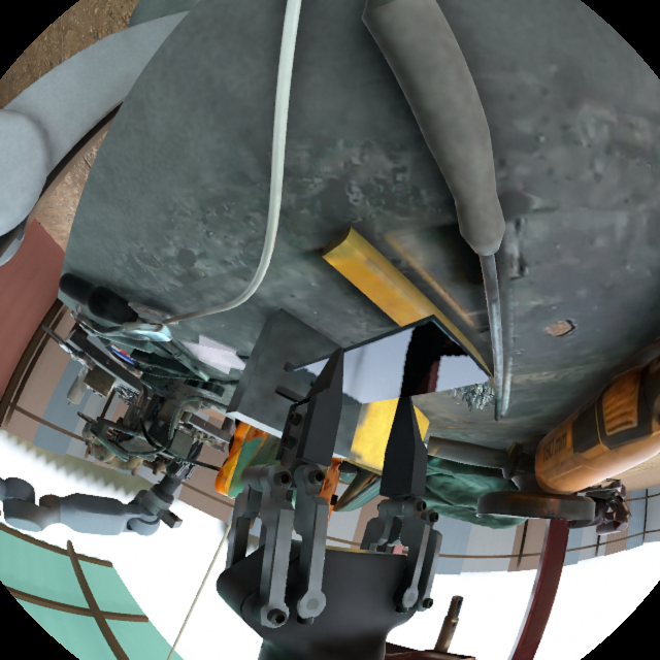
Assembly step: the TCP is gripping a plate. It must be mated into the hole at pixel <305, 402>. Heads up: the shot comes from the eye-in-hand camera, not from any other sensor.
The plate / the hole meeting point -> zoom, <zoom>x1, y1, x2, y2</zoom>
<zoom>130, 240, 520, 630</zoom>
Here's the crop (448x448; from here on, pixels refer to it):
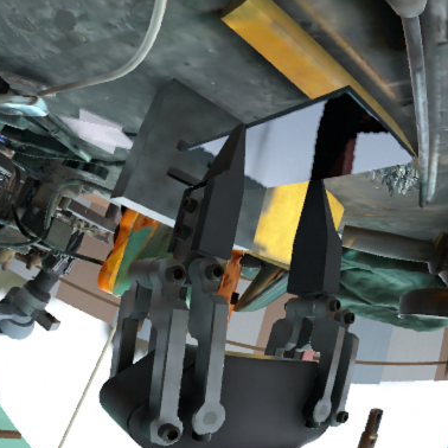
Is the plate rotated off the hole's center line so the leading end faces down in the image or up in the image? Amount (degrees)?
up, 1°
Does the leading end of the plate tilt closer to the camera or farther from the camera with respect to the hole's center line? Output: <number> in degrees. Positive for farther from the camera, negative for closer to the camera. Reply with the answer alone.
0
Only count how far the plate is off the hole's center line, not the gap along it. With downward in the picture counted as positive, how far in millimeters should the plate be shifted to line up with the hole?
+8.2 mm
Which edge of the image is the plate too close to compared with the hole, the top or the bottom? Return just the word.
top
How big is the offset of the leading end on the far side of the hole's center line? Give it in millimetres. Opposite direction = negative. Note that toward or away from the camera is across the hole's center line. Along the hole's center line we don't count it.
-12.3
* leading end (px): (216, 170)
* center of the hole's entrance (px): (201, 186)
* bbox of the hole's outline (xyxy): [166, 164, 233, 205]
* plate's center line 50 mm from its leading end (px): (275, 157)
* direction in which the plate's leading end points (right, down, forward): [-0.59, 0.28, 0.75]
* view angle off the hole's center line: 32°
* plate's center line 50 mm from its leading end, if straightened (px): (274, 155)
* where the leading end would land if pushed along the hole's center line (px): (184, 177)
